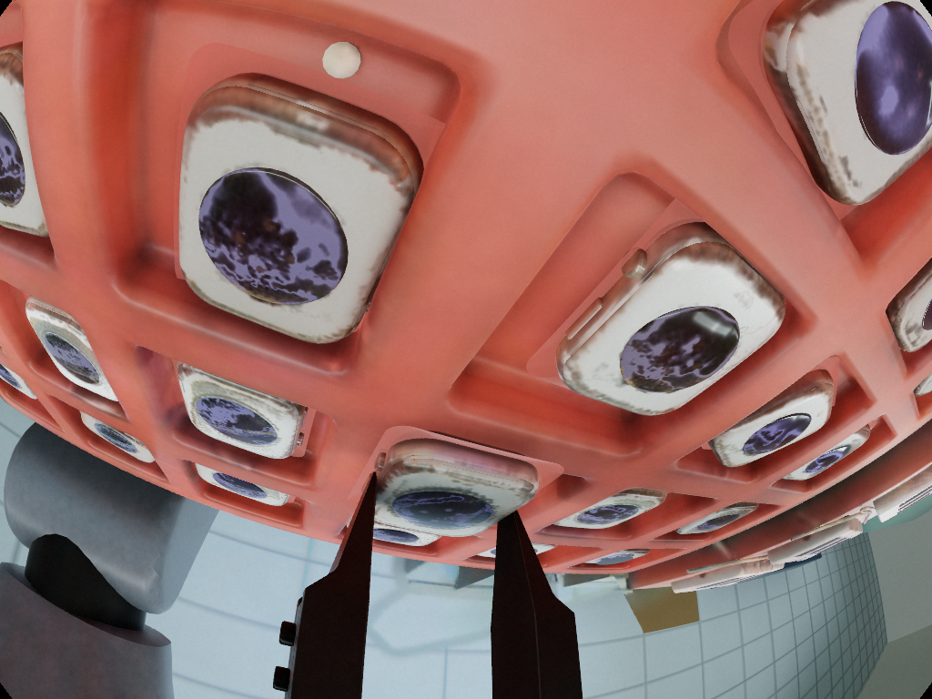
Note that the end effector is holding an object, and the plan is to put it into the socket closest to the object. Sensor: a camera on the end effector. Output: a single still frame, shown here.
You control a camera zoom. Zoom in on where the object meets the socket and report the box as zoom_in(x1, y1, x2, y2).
zoom_in(170, 110, 670, 610)
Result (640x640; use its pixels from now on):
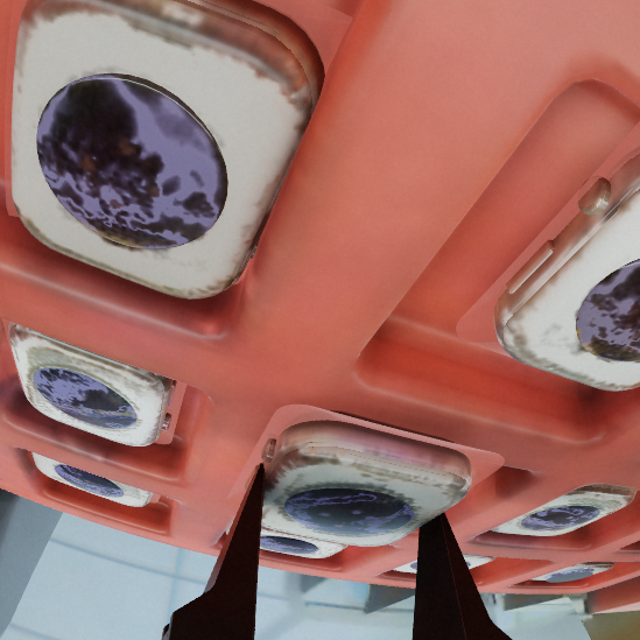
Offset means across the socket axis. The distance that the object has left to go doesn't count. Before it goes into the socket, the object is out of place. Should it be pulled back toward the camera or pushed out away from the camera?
Pushed out
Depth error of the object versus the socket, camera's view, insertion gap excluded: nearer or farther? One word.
nearer
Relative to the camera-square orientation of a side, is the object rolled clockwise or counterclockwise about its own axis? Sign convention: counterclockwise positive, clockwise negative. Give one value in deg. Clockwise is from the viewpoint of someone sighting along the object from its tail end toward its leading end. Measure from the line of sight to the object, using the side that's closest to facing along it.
-21
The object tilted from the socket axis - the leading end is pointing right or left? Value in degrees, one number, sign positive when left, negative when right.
1
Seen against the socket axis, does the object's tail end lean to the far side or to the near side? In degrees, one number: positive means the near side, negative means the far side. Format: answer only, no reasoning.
4
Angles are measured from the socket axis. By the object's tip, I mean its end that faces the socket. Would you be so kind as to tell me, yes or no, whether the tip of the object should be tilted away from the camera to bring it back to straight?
No
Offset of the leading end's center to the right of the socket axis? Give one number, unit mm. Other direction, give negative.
-7.0
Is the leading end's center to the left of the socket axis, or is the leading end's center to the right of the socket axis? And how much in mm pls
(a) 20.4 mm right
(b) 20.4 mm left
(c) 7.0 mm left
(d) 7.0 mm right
c
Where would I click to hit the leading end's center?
(351, 470)
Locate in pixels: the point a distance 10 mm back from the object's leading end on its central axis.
(349, 514)
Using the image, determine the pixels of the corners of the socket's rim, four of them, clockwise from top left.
(305, 421), (547, 474), (425, 535), (243, 501)
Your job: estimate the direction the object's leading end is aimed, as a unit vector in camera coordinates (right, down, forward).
[0.02, -0.71, 0.71]
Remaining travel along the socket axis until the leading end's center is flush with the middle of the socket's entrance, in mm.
2.4 mm
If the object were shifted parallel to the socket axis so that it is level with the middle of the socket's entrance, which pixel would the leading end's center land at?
(352, 460)
